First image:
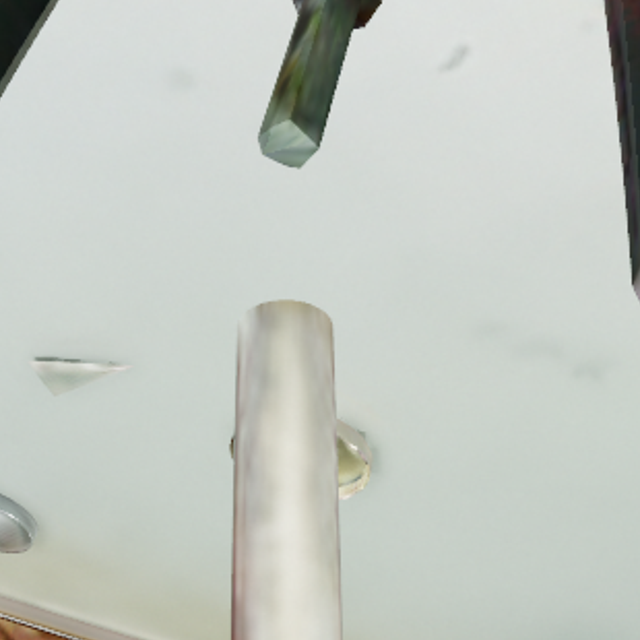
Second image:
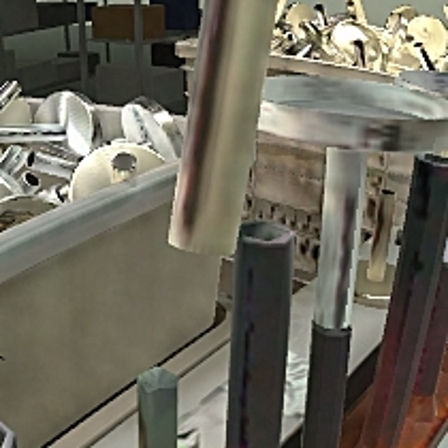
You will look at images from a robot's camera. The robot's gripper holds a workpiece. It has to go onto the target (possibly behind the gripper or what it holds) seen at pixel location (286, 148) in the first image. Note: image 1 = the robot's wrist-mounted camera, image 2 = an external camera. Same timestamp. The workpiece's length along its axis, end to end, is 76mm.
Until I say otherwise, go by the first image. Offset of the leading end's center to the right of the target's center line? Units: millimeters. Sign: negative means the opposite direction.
7.2
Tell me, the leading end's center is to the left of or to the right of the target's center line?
Right
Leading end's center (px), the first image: (285, 328)
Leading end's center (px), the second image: (201, 245)
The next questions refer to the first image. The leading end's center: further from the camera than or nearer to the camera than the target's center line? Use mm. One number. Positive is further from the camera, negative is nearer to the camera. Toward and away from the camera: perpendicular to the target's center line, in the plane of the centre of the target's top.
5.0
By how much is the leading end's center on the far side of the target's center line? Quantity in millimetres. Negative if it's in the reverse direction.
5.0
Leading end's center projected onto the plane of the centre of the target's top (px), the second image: (198, 369)
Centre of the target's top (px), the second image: (157, 377)
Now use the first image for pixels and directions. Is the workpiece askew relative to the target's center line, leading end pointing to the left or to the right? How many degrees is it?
Left, 13.2°
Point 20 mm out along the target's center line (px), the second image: (156, 288)
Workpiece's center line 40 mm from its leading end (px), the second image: (236, 30)
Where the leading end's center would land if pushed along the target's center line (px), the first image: (326, 187)
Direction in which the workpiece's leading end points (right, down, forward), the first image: [-0.02, -0.88, 0.47]
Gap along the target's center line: 27.3 mm
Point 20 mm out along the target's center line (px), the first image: (252, 247)
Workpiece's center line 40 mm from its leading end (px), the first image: (286, 624)
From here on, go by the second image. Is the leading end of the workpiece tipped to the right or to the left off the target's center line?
Left
